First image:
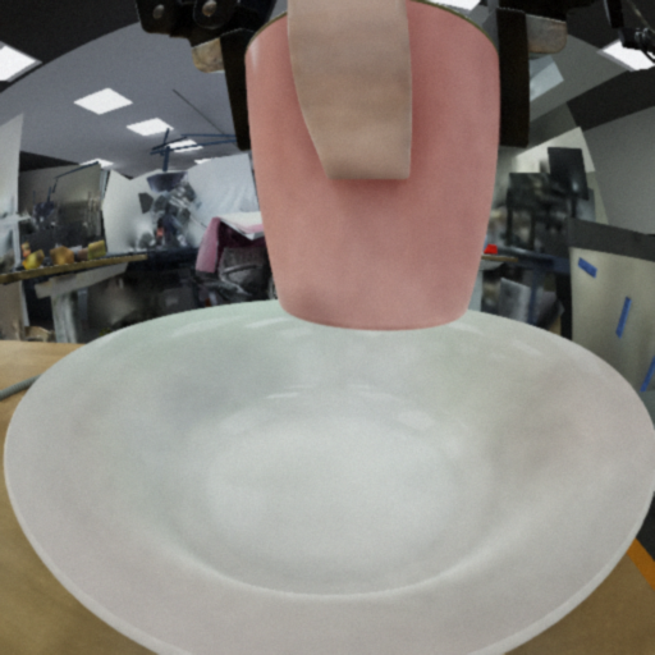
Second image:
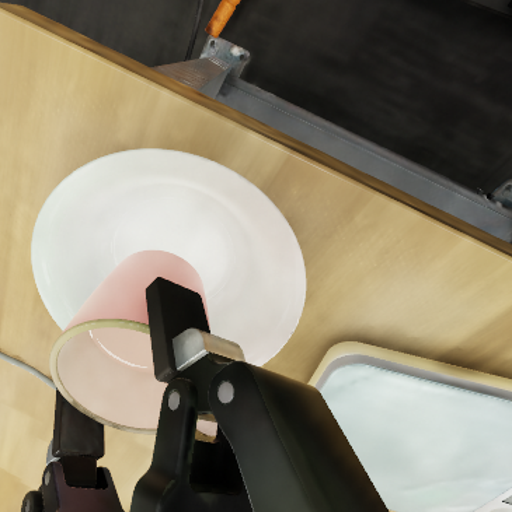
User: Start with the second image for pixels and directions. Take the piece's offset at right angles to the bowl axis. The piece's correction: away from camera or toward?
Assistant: Away from the camera.
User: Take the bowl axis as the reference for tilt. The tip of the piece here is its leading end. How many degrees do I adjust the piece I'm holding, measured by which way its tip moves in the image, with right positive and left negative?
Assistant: 3°
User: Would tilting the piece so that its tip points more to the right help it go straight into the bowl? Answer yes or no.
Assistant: yes
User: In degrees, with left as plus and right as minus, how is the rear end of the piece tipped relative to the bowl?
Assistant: -3°
